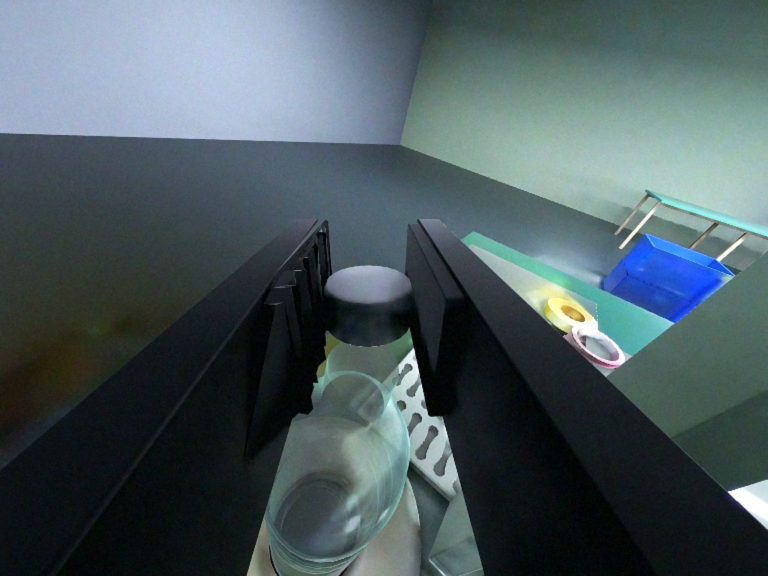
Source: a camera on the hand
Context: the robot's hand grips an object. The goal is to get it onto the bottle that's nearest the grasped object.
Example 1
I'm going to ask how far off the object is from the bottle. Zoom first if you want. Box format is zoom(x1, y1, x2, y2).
zoom(300, 260, 480, 440)
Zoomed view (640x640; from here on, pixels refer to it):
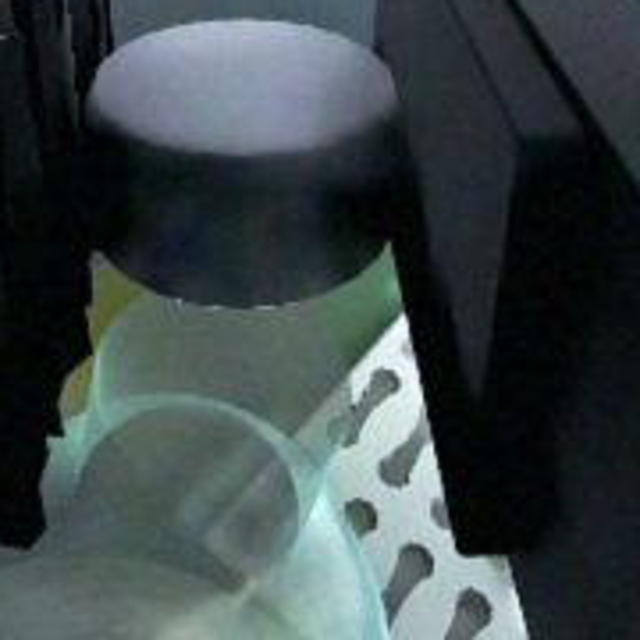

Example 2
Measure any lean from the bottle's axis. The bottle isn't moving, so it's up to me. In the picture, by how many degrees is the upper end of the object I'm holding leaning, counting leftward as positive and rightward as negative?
12.8°

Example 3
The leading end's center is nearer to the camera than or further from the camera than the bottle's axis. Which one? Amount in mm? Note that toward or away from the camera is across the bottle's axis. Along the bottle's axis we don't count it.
further, 8.5 mm

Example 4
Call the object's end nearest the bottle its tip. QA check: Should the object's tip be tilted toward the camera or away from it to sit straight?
The tip should be tilted 8.7° away from the camera.
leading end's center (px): (244, 222)
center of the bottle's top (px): (225, 377)
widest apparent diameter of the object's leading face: 295 px
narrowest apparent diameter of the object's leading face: 169 px
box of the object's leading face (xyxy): [96, 149, 390, 319]
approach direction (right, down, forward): [-0.22, 0.78, 0.59]
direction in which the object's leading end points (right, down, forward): [-0.02, 0.89, 0.45]
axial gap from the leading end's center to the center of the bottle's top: 9.6 mm
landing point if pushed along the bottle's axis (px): (224, 295)
